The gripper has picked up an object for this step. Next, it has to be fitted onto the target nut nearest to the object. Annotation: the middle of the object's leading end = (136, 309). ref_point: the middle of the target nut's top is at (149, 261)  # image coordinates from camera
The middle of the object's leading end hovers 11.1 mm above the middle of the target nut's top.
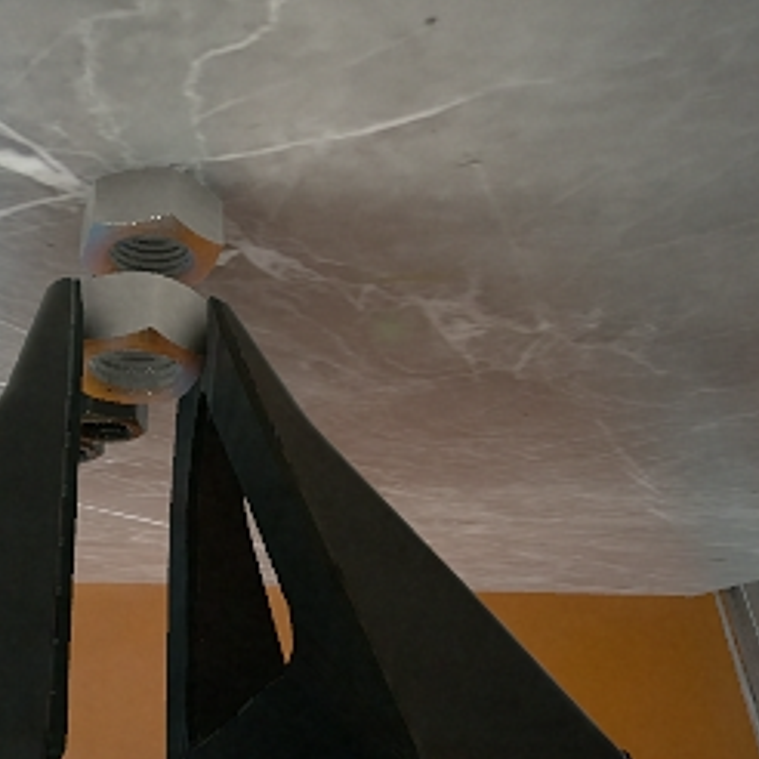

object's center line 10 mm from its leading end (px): (133, 362)

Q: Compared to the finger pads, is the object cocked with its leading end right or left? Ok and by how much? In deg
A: 0 degrees

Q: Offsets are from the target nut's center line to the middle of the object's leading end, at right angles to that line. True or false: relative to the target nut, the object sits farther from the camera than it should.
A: False

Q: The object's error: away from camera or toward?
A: Toward the camera.
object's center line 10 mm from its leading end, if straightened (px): (133, 364)

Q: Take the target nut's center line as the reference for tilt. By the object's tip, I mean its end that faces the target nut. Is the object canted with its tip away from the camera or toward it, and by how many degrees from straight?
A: Tip away from the camera, 4°
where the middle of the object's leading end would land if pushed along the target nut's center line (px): (138, 253)

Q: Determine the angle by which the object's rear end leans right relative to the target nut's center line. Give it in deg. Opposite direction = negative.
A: 0
